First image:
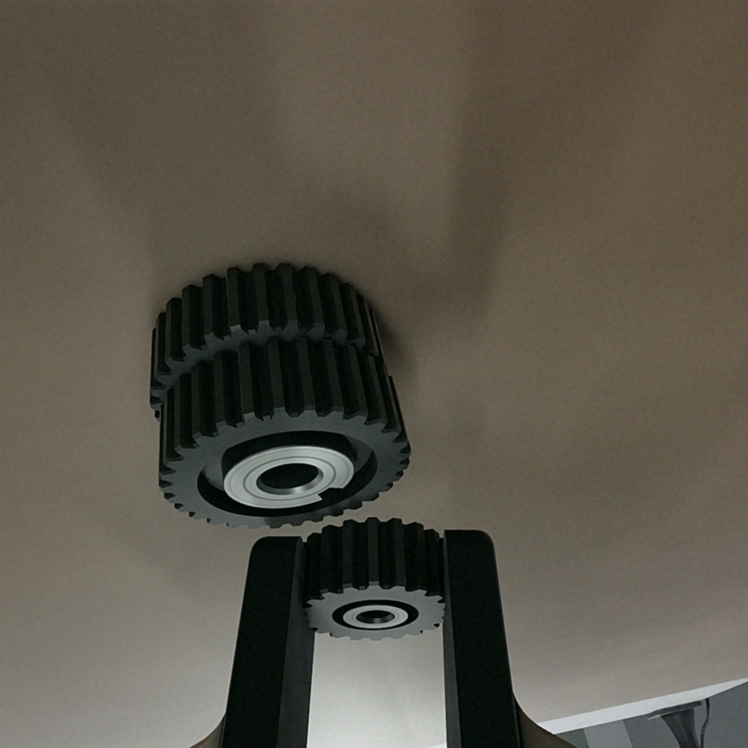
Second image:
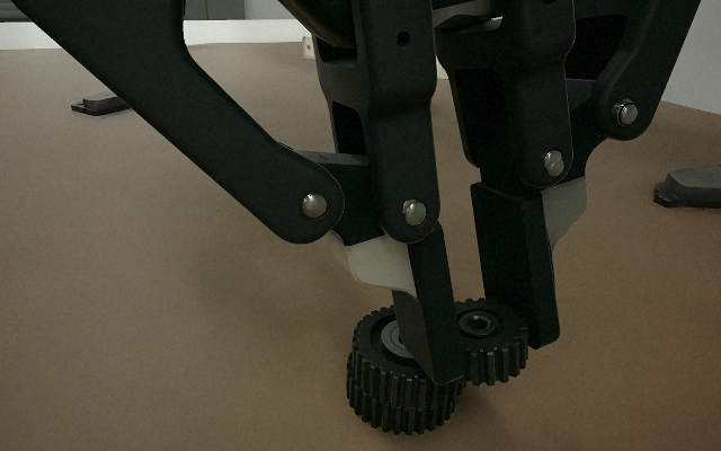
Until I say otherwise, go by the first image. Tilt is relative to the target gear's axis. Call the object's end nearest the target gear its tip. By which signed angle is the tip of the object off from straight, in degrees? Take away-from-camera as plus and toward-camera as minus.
+5°
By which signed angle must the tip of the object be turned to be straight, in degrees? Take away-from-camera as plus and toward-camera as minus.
-5°
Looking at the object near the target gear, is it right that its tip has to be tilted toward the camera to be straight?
Yes
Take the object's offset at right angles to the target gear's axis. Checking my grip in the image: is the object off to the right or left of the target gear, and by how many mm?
Right, 10 mm
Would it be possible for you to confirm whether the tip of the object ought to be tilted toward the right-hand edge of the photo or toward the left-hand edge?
It ought to be tilted toward the left-hand edge.
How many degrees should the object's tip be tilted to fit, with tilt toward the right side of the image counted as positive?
-9°
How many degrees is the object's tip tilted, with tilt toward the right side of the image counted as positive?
9°
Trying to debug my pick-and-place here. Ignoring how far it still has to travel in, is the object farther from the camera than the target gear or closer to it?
Farther
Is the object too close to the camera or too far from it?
Too far
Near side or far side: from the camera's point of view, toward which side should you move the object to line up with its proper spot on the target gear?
Near side
